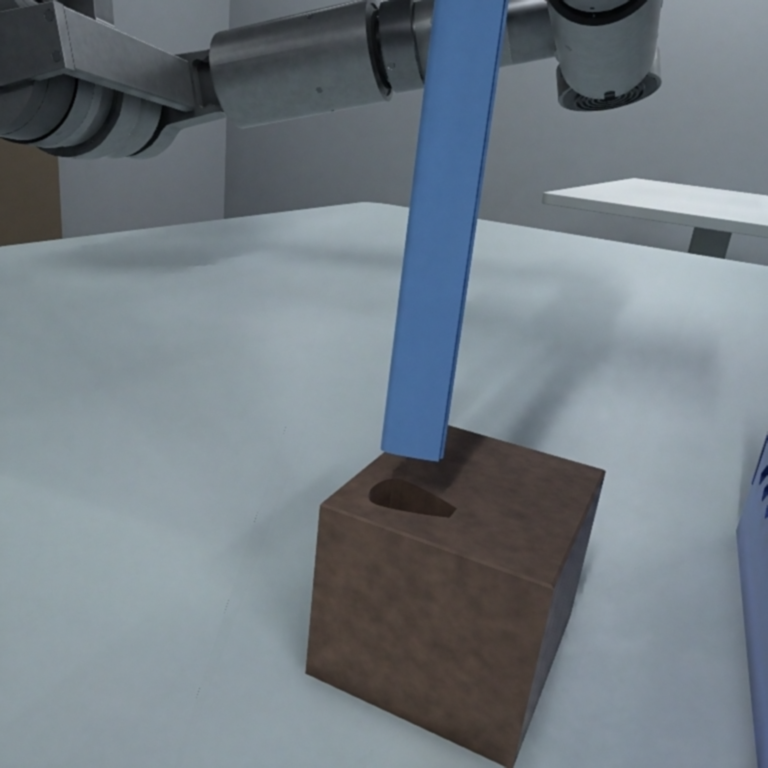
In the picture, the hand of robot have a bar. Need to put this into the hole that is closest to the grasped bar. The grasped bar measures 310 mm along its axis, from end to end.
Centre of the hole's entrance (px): (412, 499)
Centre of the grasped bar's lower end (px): (411, 452)
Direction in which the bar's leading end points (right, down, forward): [-0.12, 0.97, 0.23]
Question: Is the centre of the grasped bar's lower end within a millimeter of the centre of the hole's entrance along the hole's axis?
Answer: No
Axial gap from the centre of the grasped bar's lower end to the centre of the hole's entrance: 10 mm
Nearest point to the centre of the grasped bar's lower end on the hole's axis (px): (418, 456)
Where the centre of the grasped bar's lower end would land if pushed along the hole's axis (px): (405, 494)
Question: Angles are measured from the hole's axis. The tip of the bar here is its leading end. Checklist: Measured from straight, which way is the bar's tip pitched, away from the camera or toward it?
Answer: The tip is pitched 7° toward the camera.
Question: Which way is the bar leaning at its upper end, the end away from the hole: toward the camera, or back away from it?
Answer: Back away from it
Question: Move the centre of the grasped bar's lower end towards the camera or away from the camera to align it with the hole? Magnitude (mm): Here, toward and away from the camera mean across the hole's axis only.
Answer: Towards, 2 mm
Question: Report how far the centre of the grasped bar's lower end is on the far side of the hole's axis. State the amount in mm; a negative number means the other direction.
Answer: 2
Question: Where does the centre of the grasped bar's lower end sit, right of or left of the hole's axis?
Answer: Left
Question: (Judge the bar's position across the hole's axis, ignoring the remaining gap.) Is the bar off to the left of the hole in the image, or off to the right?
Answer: It's off to the left.
